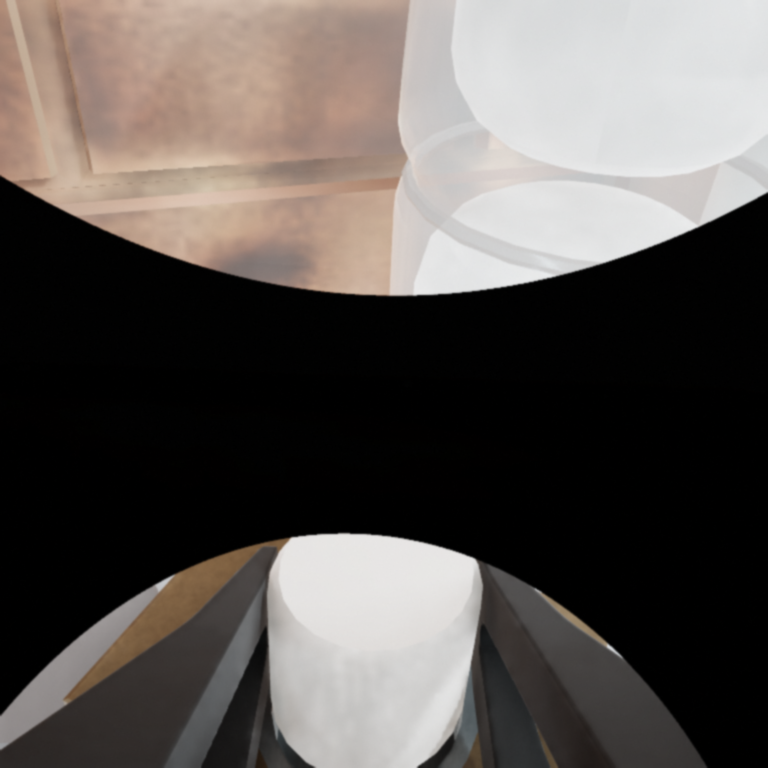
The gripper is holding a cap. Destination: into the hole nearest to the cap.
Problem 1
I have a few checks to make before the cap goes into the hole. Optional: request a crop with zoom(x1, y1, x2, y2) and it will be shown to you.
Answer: zoom(180, 408, 540, 768)
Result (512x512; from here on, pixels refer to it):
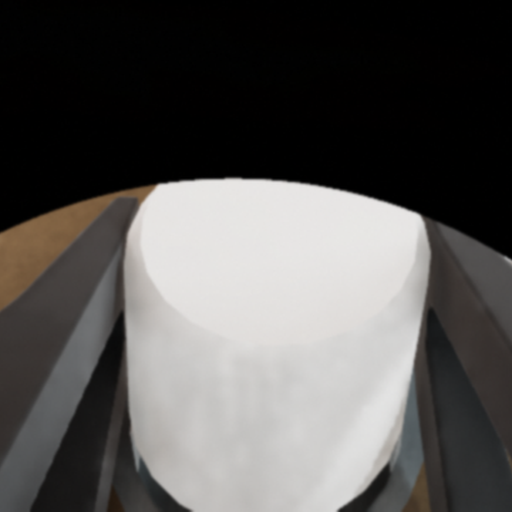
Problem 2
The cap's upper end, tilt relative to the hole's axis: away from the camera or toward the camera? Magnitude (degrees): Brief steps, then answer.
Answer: Leading end at (268, 386)
20 mm back along its center line: (276, 281)
If it were straight, that would be at (274, 297)
The difference has a component of 16.7 px away from the camera
At about 7.22 px/mm, that's 16.7 / 7.22 = 2.3 mm
Its upper end leans asin(2.3 / 20) = 7° that way, so its leading end points toward the camera
=> 7 deg away
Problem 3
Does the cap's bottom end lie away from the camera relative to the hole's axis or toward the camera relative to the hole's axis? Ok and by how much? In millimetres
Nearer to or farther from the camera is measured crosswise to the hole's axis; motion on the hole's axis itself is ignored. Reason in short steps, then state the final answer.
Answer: Leading end at (268, 386), hole at (268, 404)
Gap along the axis ≈ 5.0 mm
Pushed straight in, it lands at (267, 406)
Its miss has a component of 1.9 px toward the camera
Scale that way ≈ 7.14 px/mm
Offset = 1.9 / 7.14 = 0.3 mm
=> 0.3 mm toward
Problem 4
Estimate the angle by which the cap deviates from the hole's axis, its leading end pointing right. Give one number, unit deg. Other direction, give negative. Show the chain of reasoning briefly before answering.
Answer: Leading end at (268, 386)
20 mm back along its center line: (276, 281)
If it were straight, that would be at (274, 297)
The difference has a component of 0.5 px right
At about 8.32 px/mm, that's 0.5 / 8.32 = 0.1 mm
Its upper end leans asin(0.1 / 20) = 0° that way
=> 0
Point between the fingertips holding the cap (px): (276, 234)
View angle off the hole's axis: 29 deg
